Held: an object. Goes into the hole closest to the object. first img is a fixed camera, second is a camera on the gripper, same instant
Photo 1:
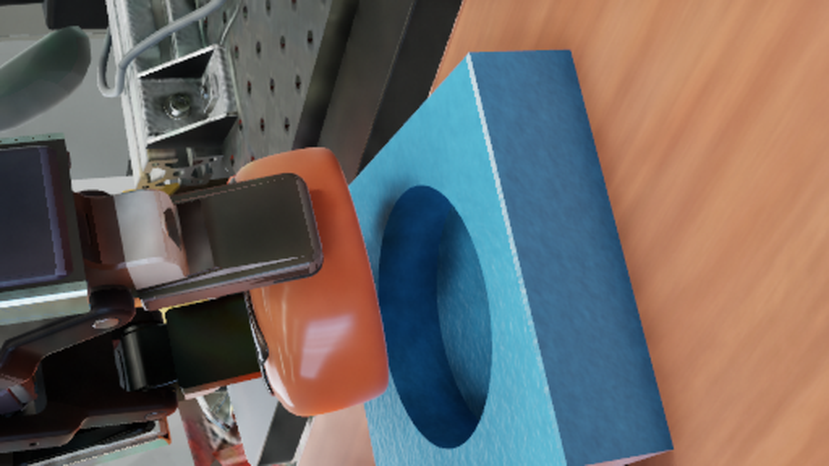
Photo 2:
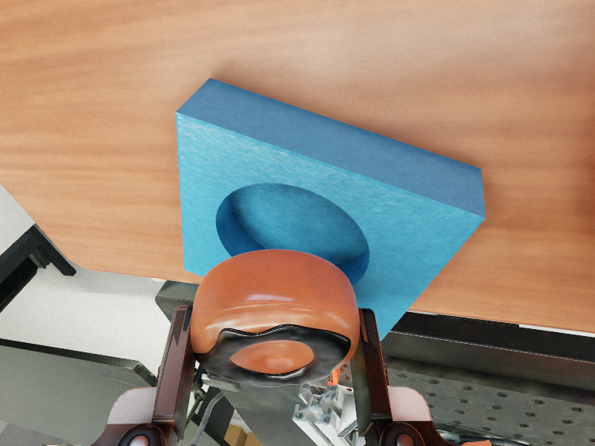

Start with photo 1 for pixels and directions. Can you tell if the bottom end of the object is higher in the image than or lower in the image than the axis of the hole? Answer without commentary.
Higher

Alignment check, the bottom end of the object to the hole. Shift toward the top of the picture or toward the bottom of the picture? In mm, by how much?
Down, 12.8 mm

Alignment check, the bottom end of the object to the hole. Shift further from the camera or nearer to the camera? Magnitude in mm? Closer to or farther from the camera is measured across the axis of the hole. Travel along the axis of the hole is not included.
Nearer, 4.6 mm

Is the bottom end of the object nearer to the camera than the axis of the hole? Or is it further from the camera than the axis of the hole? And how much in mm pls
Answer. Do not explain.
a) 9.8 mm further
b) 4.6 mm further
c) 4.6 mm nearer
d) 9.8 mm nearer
b

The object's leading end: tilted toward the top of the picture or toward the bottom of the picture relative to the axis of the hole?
Up

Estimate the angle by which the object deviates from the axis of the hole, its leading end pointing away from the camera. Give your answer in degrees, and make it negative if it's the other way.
-16

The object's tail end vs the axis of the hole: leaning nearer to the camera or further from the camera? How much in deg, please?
Further, 16 degrees

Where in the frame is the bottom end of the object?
(359, 269)

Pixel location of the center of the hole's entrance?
(429, 316)

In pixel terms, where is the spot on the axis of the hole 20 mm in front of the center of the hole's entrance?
(349, 326)

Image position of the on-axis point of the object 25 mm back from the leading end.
(252, 294)

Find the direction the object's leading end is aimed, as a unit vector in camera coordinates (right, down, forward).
[0.96, -0.23, 0.14]

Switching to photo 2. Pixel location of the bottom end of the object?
(276, 295)

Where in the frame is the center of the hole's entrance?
(289, 245)

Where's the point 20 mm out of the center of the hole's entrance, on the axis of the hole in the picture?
(273, 287)

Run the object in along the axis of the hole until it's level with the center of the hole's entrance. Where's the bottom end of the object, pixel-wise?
(287, 266)

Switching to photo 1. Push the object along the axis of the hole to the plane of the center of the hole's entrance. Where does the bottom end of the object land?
(415, 263)
